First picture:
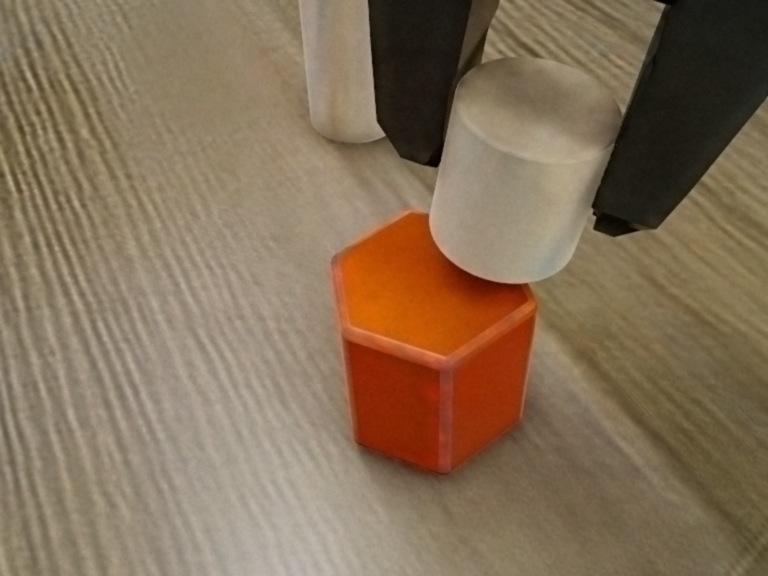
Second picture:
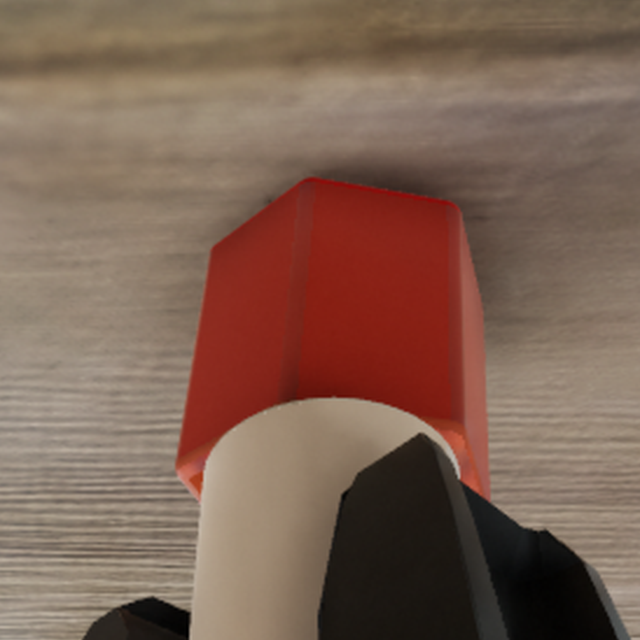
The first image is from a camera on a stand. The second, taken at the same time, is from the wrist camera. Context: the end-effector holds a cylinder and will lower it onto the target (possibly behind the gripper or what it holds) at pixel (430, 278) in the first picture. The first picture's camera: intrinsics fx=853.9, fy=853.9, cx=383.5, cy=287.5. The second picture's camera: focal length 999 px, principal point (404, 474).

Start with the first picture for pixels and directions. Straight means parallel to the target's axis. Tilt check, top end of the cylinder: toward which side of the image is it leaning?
Right
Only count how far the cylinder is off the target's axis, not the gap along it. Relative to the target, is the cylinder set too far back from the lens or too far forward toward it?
Too far back from the lens, 7.9 mm.
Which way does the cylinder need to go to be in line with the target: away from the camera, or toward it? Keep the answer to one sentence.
It needs to go toward the camera.
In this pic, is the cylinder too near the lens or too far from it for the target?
Too far
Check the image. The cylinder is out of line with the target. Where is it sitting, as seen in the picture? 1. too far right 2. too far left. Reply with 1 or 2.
1
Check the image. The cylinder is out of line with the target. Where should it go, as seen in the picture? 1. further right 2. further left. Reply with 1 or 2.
2
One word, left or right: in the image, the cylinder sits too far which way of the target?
right
